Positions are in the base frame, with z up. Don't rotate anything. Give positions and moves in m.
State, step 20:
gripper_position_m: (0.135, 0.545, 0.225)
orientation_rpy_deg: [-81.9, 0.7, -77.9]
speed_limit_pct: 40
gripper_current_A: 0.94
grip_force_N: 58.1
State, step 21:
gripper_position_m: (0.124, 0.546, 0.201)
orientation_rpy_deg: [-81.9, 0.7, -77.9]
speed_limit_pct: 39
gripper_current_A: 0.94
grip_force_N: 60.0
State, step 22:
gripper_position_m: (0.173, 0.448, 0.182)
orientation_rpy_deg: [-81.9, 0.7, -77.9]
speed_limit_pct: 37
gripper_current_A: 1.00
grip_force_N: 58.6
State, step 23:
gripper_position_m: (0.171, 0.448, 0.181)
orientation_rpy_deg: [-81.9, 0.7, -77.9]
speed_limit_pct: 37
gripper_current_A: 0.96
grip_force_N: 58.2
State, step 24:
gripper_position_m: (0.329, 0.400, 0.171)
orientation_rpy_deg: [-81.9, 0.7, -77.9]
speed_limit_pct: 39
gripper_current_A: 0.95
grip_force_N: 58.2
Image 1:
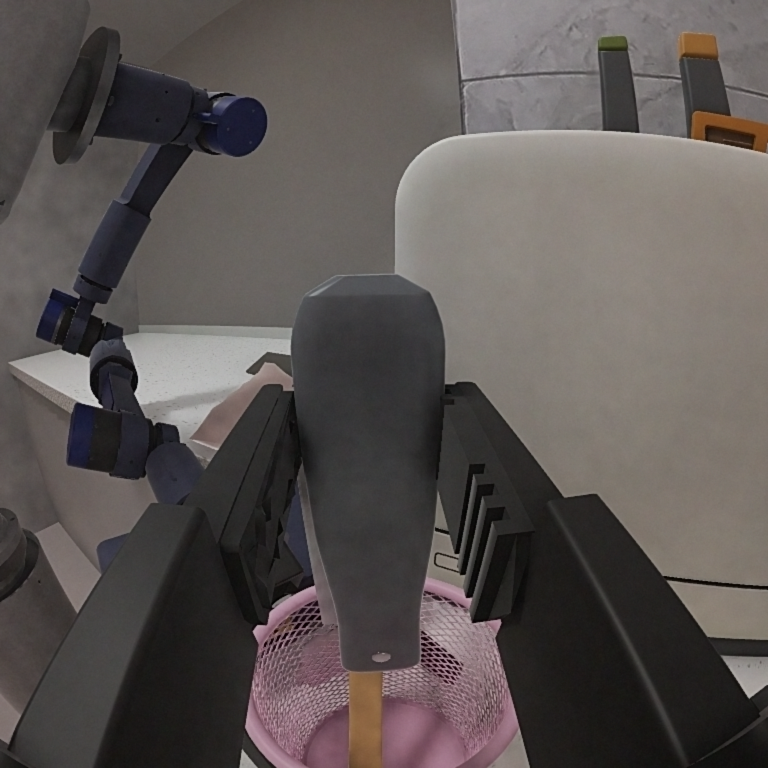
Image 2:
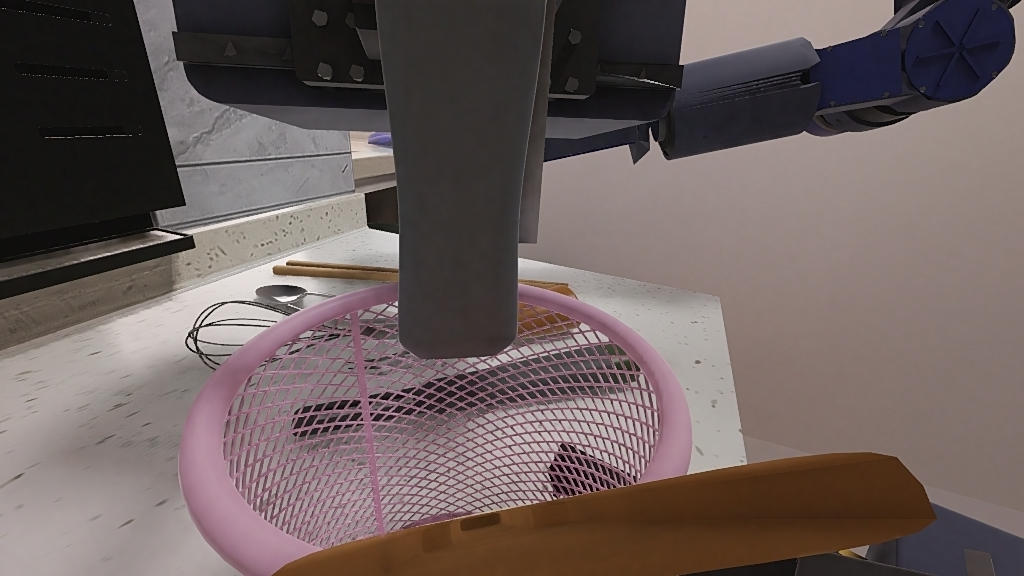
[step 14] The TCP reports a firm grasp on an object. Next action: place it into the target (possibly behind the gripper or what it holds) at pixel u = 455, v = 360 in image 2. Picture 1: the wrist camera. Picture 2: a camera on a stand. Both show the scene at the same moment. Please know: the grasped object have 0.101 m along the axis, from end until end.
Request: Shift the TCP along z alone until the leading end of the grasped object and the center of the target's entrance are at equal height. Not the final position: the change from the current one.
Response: (0.000, 0.000, -0.002)
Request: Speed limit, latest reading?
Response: 39%
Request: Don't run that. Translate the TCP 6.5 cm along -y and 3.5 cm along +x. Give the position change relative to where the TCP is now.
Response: (0.035, -0.065, 0.000)
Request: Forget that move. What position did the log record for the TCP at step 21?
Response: (0.124, 0.546, 0.201)
